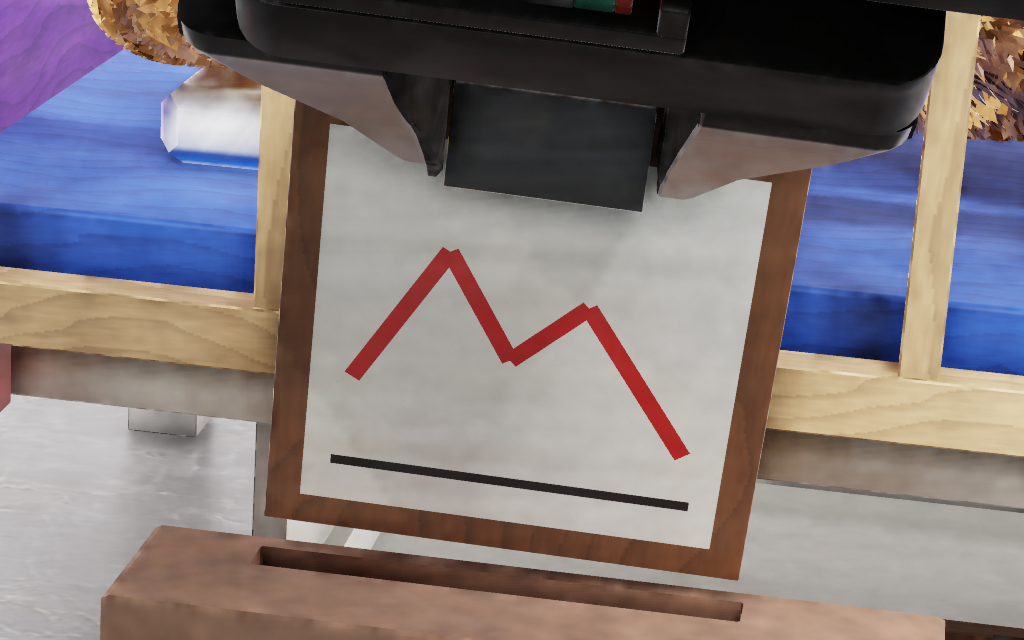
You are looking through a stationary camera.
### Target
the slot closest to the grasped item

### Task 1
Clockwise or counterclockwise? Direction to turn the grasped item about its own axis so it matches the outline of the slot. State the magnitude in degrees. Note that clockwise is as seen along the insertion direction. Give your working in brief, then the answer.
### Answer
Across its leading end, its midline runs from (268, 508) to (736, 572)
Matched to the slot, that would run from (272, 497) to (735, 583)
So it's rolled about 5° counterclockwise
Answer: 5° clockwise

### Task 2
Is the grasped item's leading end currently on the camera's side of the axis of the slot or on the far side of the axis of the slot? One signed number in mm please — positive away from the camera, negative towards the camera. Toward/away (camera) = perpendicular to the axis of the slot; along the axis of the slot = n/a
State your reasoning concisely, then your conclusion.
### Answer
Leading end at (502, 540), slot at (495, 583)
Gap along the axis ≈ 5.7 mm
Pushed straight in, it lands at (499, 576)
Its miss has a component of 7.4 px away from the camera
Scale that way ≈ 2.63 px/mm
Offset = 7.4 / 2.63 = 2.8 mm
Answer: 2.8

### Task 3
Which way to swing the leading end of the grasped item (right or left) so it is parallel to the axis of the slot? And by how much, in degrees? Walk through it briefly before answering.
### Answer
Leading end at (502, 540)
50 mm back along its center line: (539, 242)
If it were straight, that would be at (523, 211)
The difference has a component of 17.5 px right
At about 7.16 px/mm, that's 17.5 / 7.16 = 2.4 mm
Its top leans asin(2.4 / 50) = 3° that way, so its leading end points left
Answer: 3° right

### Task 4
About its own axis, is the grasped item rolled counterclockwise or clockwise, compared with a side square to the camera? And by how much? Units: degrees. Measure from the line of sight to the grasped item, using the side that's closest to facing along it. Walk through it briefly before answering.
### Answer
Across its leading end, its midline runs from (268, 508) to (736, 572)
Square to the camera, that would run from (267, 510) to (736, 569)
So it's rolled about 1° clockwise
Answer: 1° clockwise

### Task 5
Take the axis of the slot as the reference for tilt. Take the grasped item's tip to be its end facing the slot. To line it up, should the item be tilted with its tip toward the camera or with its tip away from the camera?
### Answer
Tilt it 12° with its tip toward the camera.

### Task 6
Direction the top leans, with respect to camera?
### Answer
Toward the camera.

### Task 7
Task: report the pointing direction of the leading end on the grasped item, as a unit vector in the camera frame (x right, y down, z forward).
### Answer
[-0.11, 0.86, 0.50]

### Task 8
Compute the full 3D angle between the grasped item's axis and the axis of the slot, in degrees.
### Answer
13
